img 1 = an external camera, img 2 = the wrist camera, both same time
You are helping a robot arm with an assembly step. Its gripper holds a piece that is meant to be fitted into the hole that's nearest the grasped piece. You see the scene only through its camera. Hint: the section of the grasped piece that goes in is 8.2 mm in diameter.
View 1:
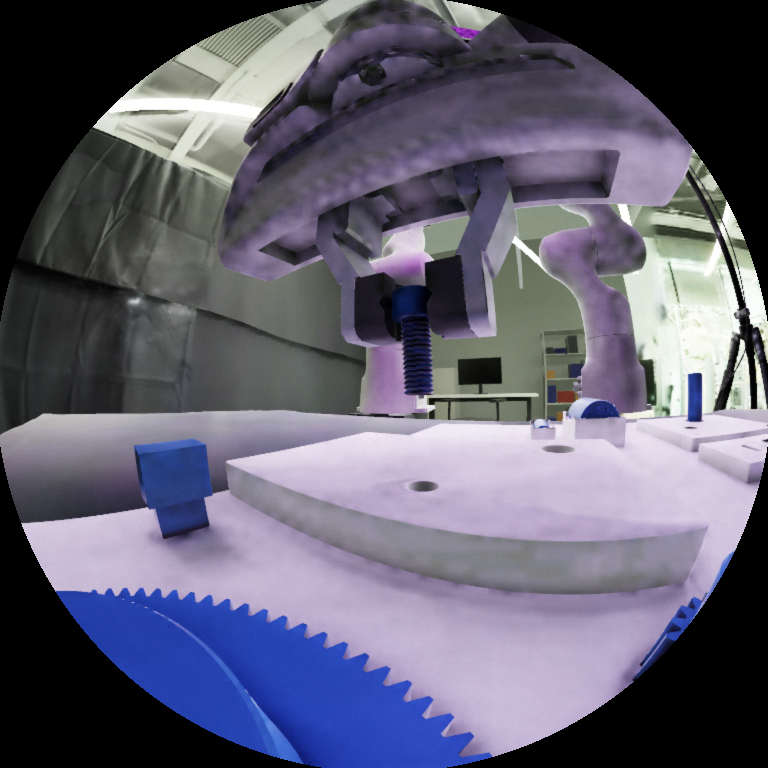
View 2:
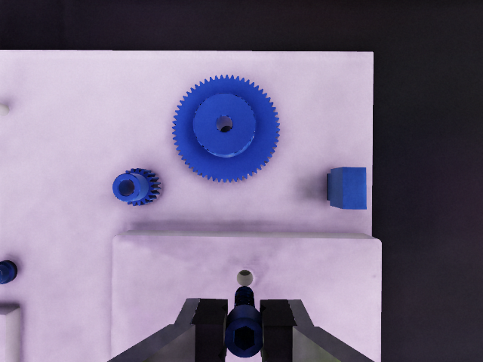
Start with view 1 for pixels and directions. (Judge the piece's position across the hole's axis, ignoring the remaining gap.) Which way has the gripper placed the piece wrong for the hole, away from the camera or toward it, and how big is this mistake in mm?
Toward the camera, 4.2 mm.
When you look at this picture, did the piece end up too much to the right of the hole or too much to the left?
left
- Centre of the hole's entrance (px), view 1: (423, 485)
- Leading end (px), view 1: (418, 394)
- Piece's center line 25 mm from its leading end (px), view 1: (416, 303)
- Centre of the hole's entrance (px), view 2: (244, 278)
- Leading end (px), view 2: (244, 294)
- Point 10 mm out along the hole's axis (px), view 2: (245, 286)
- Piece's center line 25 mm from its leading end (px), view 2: (243, 333)
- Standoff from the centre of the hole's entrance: 26.8 mm
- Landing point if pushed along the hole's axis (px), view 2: (244, 270)
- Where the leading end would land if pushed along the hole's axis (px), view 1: (418, 491)
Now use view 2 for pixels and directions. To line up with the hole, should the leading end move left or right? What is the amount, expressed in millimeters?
Right, 0.4 mm
